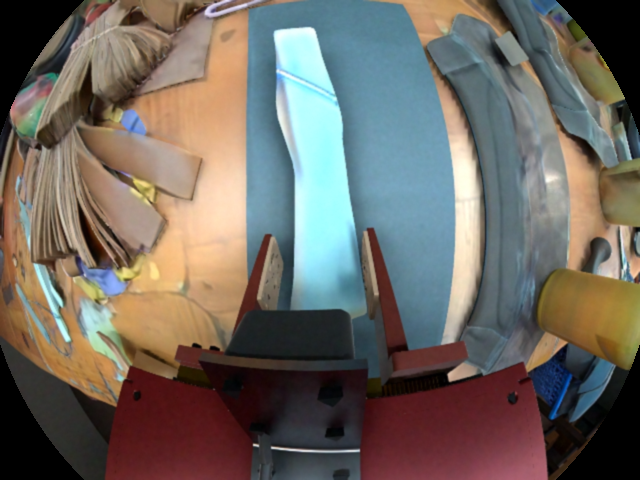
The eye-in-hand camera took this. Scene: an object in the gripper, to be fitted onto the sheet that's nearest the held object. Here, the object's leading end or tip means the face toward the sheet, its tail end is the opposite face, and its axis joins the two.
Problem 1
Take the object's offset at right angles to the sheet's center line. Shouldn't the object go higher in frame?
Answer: Yes
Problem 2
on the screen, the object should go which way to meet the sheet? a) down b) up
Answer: b
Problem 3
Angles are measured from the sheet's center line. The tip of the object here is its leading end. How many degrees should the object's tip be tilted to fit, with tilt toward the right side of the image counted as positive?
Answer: -4.7°
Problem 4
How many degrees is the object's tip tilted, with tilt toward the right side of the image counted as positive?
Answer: 4.7°
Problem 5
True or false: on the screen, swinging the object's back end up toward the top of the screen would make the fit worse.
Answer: False
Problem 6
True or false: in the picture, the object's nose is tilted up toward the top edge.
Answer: True
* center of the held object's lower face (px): (321, 221)
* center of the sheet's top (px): (348, 216)
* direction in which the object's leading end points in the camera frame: [0.08, -0.19, 0.98]
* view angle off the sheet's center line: 7.0°
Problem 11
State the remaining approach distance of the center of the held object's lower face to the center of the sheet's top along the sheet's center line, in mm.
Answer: Can't tell exactly when looking along the axis: about 5 to 20 mm. A look from the side would settle it.
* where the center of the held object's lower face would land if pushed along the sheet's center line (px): (321, 221)
